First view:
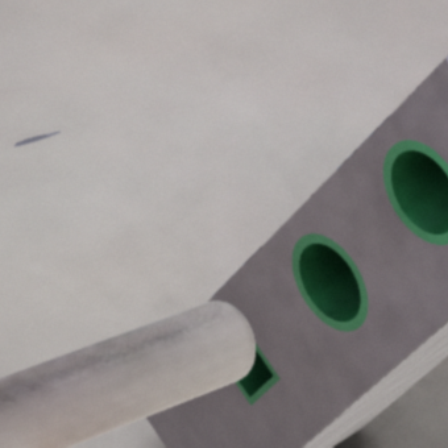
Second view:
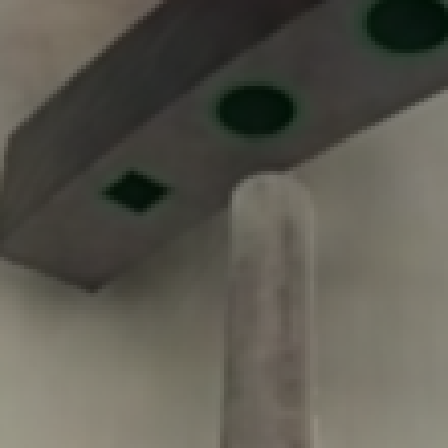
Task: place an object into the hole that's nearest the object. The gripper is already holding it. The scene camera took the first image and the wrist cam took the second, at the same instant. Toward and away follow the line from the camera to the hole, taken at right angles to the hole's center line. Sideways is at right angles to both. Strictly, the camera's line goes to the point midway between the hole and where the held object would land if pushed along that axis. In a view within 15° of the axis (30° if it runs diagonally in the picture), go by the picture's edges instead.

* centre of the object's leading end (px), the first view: (234, 337)
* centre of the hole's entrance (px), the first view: (329, 282)
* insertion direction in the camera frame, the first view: [0.69, -0.38, 0.62]
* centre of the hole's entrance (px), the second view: (256, 111)
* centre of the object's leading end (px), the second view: (271, 194)
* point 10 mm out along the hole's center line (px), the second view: (255, 144)
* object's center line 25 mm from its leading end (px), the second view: (269, 287)
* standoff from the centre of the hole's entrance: 26 mm
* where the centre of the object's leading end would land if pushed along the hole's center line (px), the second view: (271, 102)
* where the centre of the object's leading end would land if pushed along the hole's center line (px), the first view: (340, 275)

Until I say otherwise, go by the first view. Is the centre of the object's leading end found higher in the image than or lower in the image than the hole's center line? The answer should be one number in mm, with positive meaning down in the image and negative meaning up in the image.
0

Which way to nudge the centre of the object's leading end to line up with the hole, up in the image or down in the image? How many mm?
0 mm

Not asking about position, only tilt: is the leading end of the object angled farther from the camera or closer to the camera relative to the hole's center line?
farther

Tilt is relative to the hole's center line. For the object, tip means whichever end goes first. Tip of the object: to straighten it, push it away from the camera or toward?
Toward

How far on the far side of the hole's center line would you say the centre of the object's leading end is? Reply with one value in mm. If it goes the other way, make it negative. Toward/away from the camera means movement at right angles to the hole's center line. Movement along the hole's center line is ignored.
-4

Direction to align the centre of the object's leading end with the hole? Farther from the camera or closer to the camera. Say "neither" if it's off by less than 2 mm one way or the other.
farther

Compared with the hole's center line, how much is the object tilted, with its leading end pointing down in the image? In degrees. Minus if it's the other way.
8

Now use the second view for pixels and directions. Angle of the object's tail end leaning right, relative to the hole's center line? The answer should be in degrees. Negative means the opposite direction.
-1
